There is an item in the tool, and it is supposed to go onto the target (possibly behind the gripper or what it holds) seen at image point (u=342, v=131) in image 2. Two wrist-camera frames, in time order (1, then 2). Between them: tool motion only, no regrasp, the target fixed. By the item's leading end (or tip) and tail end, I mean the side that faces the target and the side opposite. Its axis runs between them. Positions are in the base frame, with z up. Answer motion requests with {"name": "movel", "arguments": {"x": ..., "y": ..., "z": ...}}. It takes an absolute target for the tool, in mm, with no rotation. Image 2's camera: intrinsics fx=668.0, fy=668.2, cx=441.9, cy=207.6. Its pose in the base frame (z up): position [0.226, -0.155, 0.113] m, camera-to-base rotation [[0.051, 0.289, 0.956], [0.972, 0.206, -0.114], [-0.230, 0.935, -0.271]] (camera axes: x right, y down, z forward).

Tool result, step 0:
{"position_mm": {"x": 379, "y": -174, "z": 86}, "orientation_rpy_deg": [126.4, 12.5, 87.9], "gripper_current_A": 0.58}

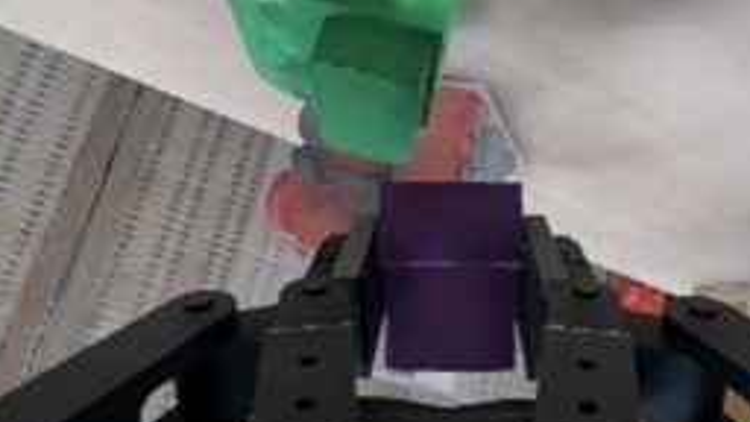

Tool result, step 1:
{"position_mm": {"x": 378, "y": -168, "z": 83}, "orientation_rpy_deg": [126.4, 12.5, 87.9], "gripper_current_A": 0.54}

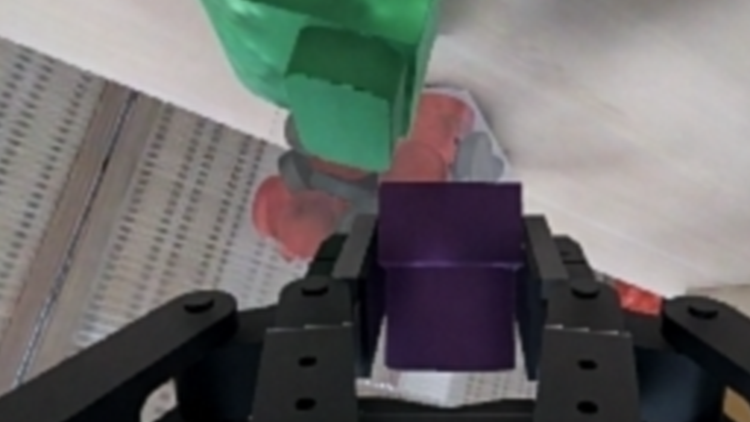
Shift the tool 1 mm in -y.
{"name": "movel", "arguments": {"x": 378, "y": -169, "z": 83}}

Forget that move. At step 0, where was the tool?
{"x": 379, "y": -174, "z": 86}
